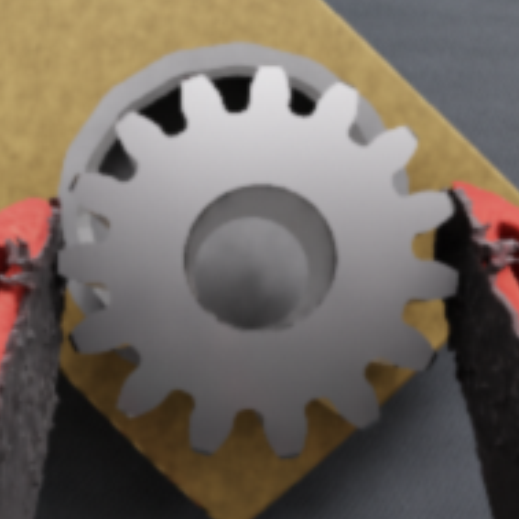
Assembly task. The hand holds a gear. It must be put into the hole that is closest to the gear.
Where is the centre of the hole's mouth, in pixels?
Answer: (232, 219)
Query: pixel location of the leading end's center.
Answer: (250, 273)
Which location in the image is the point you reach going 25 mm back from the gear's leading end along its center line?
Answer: (260, 258)
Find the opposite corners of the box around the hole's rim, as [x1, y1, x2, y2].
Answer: [78, 65, 387, 369]
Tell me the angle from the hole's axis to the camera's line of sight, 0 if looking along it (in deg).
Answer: 3°
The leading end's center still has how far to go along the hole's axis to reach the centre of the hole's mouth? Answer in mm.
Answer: Hard to tell when looking along the axis: roughly 4 to 18 mm. A side view would help.
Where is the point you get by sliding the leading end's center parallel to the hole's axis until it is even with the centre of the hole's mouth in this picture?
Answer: (249, 267)
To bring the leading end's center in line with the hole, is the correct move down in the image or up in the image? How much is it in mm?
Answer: Up, 6.8 mm
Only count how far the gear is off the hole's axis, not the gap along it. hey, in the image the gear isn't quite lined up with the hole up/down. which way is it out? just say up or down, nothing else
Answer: down
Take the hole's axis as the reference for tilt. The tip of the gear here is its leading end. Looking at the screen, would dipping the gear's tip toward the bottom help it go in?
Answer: No
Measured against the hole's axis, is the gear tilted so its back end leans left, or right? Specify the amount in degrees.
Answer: Right, 1°
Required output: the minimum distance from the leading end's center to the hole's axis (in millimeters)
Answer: 7.2 mm
